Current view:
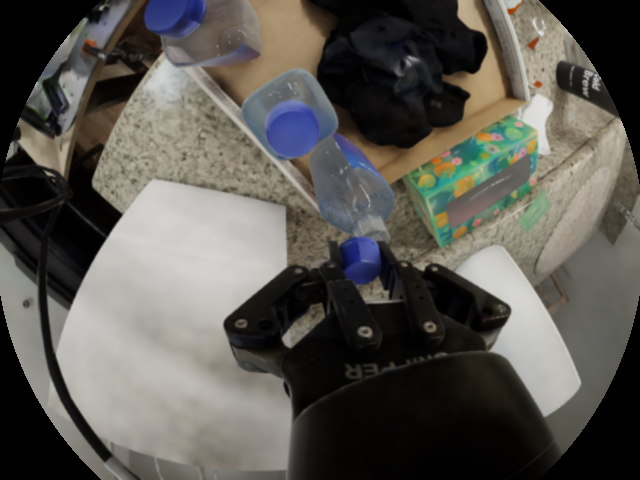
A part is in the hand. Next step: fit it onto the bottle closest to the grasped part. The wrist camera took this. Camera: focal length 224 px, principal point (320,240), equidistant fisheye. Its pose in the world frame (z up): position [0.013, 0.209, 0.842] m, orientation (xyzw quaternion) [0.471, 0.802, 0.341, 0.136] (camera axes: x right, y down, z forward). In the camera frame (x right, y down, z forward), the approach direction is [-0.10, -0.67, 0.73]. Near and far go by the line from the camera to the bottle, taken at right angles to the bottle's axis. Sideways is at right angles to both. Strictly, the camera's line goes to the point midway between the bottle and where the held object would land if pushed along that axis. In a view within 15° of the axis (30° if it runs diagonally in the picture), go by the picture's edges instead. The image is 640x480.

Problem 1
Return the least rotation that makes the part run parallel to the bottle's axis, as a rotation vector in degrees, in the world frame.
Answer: [-5, -3, 0]
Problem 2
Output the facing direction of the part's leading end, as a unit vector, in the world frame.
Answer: [-0.05, 0.09, -1.00]
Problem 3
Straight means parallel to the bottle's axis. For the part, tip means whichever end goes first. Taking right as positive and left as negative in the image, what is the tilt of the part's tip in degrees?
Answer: 5°
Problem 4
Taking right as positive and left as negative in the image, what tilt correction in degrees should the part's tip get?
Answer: -5°
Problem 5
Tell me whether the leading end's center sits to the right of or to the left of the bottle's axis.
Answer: Left
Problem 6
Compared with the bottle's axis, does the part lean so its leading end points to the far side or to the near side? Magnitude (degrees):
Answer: Far side, 2°
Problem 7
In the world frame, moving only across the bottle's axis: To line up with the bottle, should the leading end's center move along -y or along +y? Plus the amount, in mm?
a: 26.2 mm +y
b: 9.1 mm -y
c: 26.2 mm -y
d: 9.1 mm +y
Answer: d
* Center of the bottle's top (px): (374,241)
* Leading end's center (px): (357,251)
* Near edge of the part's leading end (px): (351,236)
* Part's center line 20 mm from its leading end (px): (361,272)
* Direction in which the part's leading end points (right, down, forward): [0.00, -0.68, 0.74]
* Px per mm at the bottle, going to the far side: 0.9
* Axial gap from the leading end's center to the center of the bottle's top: 4.5 mm
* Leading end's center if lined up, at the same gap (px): (376,245)
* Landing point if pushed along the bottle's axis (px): (356,247)
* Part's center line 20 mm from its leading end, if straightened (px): (364,272)
